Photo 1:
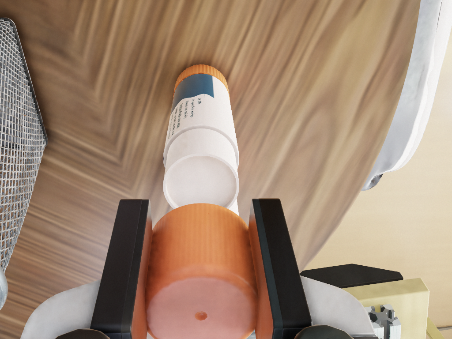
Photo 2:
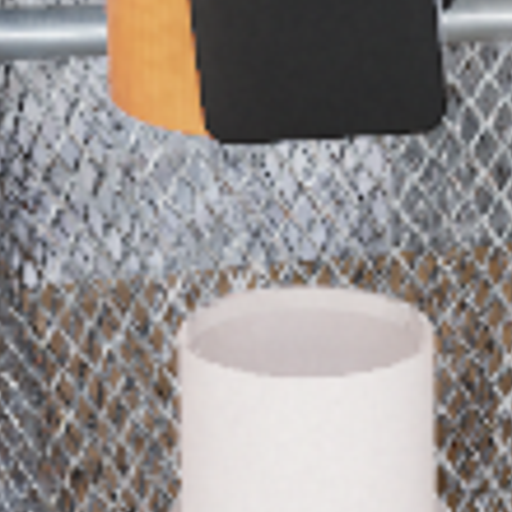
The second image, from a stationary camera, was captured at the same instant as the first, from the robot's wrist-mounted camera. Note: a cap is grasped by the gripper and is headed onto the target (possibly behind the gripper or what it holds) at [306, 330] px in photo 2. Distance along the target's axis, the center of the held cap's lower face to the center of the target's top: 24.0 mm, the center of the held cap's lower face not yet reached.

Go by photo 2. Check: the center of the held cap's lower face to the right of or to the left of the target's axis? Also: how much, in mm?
left, 3.8 mm

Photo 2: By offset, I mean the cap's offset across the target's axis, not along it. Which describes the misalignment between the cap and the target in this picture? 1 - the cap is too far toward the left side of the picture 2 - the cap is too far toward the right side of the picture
1

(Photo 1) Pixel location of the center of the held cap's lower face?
[201, 245]

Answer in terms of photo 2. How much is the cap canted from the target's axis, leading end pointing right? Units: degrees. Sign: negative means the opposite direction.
+1

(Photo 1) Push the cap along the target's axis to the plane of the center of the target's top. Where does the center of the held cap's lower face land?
[201, 197]

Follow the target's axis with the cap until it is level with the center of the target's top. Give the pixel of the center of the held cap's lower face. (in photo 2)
[266, 330]

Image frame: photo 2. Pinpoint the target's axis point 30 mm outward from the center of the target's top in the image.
[300, 27]

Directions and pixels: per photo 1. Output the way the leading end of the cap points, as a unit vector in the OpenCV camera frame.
[-0.05, -0.49, 0.87]

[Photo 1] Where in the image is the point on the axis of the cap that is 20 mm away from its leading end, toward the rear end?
[201, 301]

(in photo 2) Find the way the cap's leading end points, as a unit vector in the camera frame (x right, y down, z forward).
[-0.02, 0.91, 0.41]

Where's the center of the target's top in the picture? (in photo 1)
[201, 187]

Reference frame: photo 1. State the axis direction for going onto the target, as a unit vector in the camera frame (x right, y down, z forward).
[-0.05, -0.48, 0.88]

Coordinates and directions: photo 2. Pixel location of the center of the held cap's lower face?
[260, 89]
